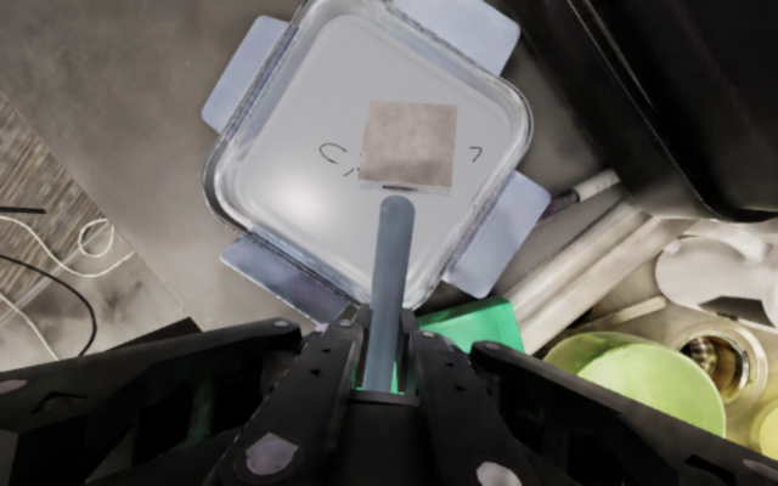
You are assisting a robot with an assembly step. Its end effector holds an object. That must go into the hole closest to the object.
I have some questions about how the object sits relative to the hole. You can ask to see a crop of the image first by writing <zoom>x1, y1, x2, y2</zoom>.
<zoom>300, 170, 480, 350</zoom>
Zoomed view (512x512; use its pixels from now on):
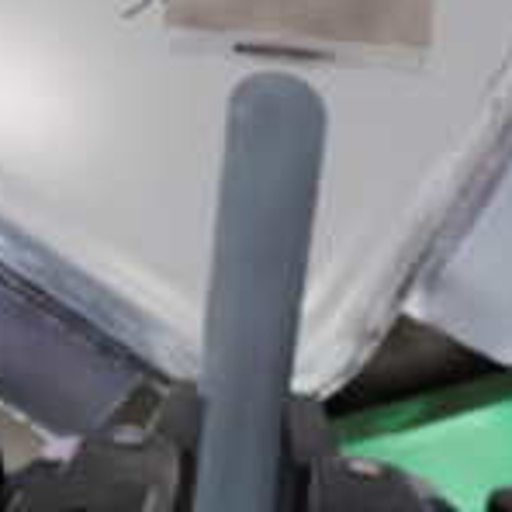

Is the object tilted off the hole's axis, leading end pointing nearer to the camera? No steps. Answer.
No

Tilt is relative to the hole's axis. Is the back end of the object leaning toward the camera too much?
Yes

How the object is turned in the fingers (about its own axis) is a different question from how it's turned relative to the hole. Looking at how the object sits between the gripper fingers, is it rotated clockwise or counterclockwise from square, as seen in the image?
Clockwise

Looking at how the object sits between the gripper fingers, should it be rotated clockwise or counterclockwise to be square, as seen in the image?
Counterclockwise

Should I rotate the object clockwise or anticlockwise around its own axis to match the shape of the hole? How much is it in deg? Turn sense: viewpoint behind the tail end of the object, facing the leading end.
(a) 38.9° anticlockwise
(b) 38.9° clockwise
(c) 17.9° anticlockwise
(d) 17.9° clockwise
c

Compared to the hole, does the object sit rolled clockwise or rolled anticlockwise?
Clockwise

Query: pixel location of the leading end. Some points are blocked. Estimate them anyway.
(282, 74)

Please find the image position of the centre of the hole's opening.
(284, 52)

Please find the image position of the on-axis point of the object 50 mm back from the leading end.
(251, 346)

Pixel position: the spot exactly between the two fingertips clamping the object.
(239, 446)

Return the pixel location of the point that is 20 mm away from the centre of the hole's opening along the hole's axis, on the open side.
(272, 155)

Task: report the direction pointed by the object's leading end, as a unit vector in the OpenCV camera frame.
[0.11, -0.95, 0.29]

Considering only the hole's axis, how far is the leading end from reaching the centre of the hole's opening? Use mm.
4.2 mm

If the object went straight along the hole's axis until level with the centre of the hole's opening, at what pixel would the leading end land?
(284, 53)

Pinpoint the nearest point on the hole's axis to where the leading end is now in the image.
(282, 73)
